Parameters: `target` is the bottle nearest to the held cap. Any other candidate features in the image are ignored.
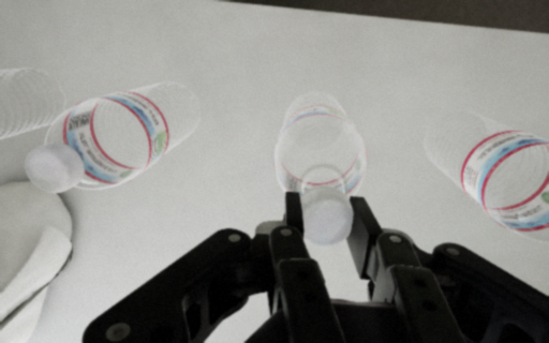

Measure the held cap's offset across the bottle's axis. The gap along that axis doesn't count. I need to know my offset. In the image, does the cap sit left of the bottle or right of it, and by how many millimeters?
Left of it, 1.6 mm

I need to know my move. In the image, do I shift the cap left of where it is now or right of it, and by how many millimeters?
Right of it, 1.6 mm

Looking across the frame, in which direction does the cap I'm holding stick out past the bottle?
To the left.

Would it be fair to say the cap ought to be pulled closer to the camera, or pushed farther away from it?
pulled

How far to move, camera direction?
2.9 mm toward the camera.

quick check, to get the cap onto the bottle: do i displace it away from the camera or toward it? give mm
toward the camera, 2.9 mm
